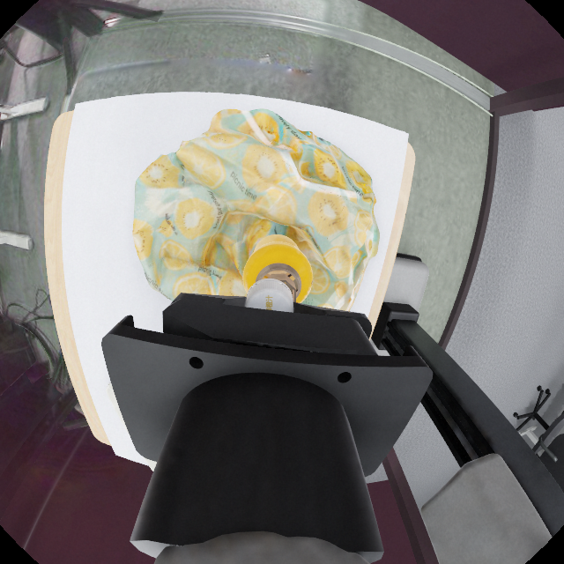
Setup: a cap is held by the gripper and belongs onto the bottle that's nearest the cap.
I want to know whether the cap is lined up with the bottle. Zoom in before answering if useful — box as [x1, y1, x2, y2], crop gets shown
[210, 240, 310, 340]
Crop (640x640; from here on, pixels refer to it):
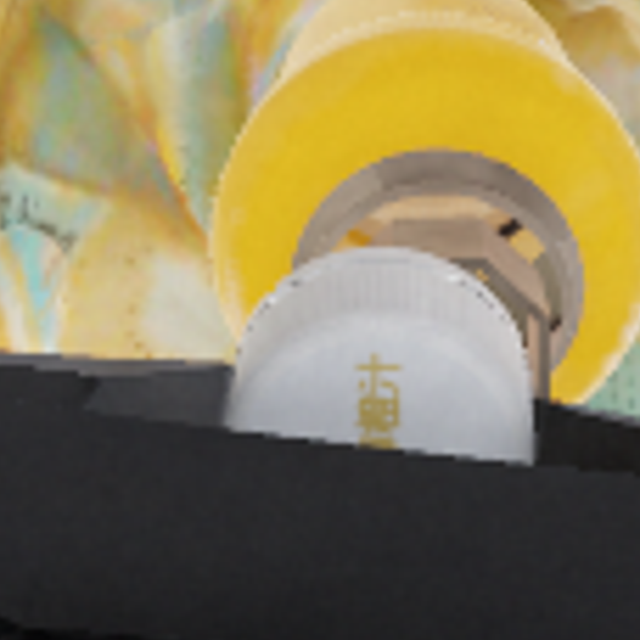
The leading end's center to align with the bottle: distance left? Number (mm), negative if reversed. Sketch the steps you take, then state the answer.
Leading end at [380, 384], bottle at [441, 363]
Gap along the axis ≈ 7.3 mm
Pushed straight on, it lands at [381, 359]
Its miss has a component of 59.9 px left
Scale that way ≈ 9.11 px/mm
Offset = 59.9 / 9.11 = 6.6 mm
=> -6.6
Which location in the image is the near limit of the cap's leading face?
[377, 244]
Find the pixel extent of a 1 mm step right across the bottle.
9.1
